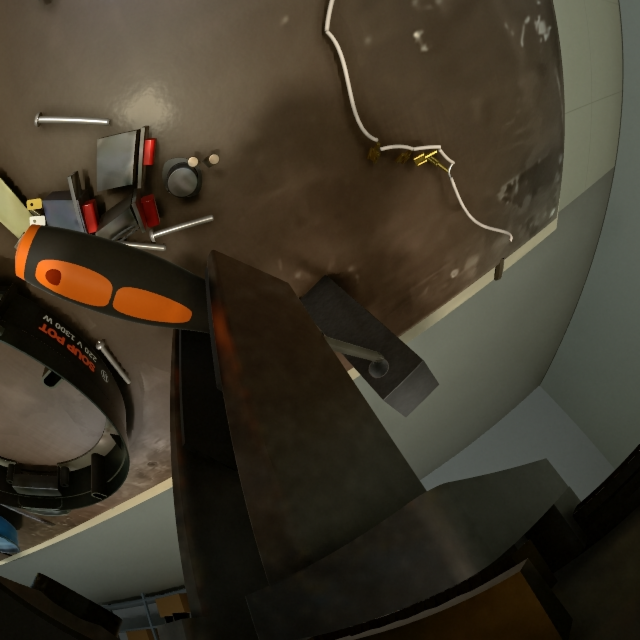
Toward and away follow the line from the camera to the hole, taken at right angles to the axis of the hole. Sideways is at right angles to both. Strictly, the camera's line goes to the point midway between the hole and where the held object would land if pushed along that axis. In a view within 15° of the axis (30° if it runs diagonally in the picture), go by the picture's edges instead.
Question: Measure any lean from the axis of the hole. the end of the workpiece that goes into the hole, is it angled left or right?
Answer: right
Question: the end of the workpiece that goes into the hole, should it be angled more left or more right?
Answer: left
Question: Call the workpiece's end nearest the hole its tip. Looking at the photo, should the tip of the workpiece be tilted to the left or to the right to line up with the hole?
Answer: To the left.
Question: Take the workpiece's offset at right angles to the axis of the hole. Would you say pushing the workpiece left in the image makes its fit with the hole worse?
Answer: No
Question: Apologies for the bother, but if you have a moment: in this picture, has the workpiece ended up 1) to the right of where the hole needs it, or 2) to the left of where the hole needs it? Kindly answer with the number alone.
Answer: 1
